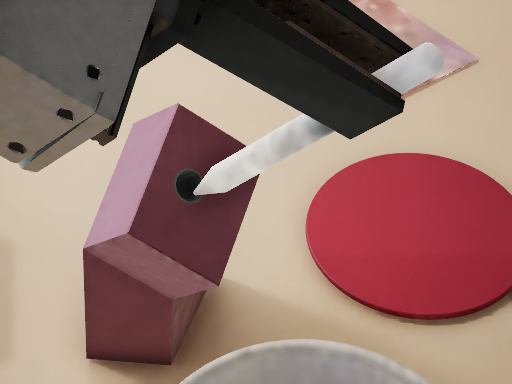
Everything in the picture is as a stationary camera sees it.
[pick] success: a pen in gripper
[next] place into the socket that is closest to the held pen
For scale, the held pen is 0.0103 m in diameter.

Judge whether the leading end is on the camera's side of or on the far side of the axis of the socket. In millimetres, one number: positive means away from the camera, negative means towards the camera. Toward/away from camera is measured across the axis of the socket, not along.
+0.2

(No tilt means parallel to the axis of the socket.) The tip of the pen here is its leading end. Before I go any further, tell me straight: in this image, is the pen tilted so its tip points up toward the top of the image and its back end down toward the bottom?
No

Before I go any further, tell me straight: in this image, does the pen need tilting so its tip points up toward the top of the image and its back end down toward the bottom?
Yes

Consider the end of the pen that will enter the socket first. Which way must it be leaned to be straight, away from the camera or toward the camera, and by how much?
Away from the camera, 5°
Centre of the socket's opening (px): (189,185)
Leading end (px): (194,193)
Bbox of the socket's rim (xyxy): [176, 170, 203, 201]
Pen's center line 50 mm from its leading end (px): (276,146)
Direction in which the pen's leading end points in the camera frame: [-0.57, 0.31, 0.76]
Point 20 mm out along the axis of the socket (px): (219,174)
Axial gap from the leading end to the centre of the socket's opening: 0.9 mm
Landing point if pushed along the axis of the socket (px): (193,193)
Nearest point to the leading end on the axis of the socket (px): (190,185)
